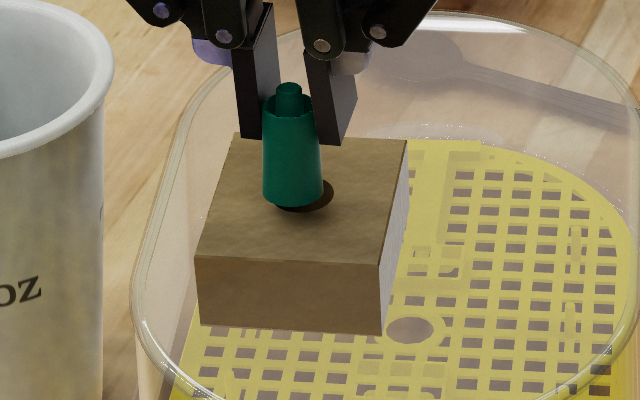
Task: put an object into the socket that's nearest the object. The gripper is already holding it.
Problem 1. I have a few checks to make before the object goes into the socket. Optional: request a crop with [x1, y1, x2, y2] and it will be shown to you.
[180, 70, 430, 320]
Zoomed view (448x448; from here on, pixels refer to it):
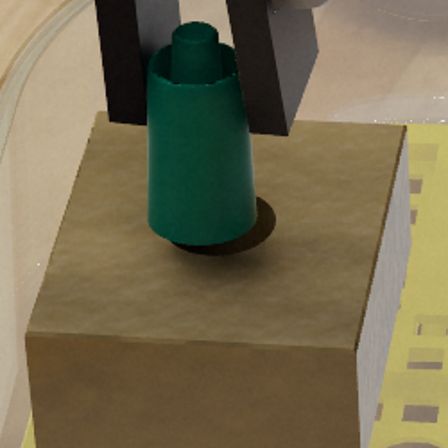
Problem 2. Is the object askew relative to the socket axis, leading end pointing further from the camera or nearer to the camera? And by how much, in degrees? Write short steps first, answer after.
If it were straight, the object would be seen about 54° from end-on
It's seen about 59° from end-on
Its top leans 59 - 54 = 5° further from the camera, so its leading end points nearer to the camera
So: Nearer, 5°
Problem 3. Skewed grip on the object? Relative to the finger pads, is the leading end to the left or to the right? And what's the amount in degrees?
Left, 1°
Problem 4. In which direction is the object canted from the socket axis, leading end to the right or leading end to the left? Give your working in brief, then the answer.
Leading end at (202, 217)
30 mm back along its center line: (196, 63)
If it were straight, that would be at (192, 70)
The difference has a component of 4.8 px to the right
At about 6.01 px/mm, that's 4.8 / 6.01 = 0.8 mm
Its top leans asin(0.8 / 30) = 2° that way, so its leading end points to the left
So: Left
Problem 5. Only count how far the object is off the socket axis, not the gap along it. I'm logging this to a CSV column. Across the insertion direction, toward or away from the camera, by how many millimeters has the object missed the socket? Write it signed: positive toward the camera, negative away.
7.9
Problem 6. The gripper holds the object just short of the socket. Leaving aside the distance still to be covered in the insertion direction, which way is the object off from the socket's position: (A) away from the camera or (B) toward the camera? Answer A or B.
B
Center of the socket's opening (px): (219, 222)
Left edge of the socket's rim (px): (162, 226)
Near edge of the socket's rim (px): (221, 255)
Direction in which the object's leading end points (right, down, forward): [0.03, 0.85, 0.52]
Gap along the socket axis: 6.9 mm
